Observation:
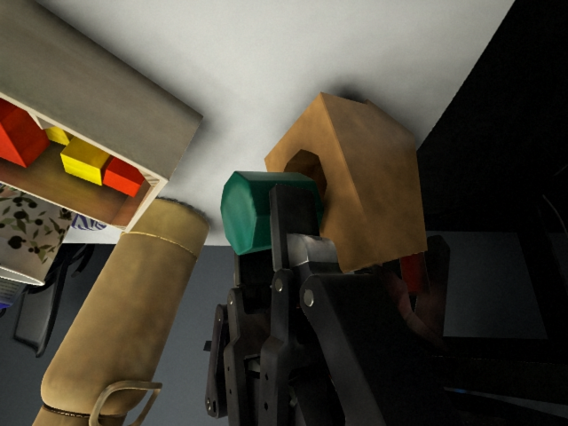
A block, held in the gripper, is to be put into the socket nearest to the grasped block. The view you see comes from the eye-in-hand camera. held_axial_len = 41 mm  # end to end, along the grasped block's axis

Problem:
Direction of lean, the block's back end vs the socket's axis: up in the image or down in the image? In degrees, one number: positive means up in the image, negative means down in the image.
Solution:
-1

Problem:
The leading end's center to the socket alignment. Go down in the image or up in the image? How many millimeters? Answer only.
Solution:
13.6 mm up

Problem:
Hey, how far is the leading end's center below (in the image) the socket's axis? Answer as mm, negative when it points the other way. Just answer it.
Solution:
+13.6

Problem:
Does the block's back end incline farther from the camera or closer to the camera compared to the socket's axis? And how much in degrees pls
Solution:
0 deg
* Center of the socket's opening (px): [301, 185]
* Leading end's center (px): [300, 208]
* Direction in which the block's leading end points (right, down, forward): [0.82, -0.06, 0.57]
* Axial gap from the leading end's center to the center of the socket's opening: 3.3 mm
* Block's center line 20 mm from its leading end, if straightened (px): [270, 210]
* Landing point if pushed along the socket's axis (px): [304, 208]
